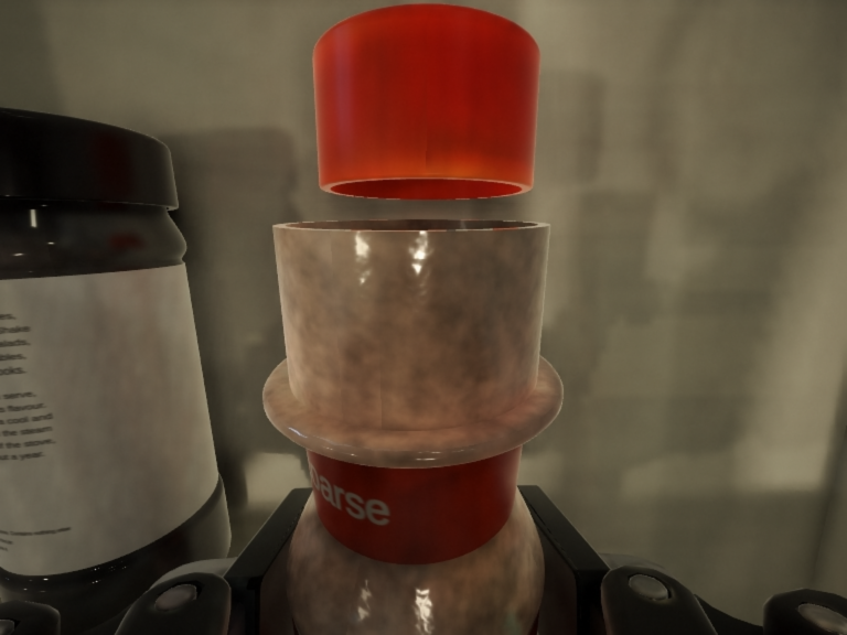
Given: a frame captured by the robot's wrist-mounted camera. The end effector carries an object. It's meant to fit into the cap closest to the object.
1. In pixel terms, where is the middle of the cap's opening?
(425, 191)
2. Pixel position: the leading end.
(412, 223)
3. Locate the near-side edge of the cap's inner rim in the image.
(427, 178)
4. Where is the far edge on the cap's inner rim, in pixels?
(424, 199)
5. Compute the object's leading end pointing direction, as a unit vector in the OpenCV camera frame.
[0.00, -0.96, -0.27]
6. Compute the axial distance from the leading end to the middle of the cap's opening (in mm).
7.0 mm
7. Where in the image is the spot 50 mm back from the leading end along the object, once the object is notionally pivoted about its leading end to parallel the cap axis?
(413, 524)
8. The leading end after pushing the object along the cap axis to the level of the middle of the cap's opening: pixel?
(412, 171)
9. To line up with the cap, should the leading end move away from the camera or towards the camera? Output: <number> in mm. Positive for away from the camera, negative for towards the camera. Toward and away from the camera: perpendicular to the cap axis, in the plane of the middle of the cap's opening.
26.6
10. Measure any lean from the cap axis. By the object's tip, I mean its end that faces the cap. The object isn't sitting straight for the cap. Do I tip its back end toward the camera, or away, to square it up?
Toward
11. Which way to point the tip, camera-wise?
Away from the camera.
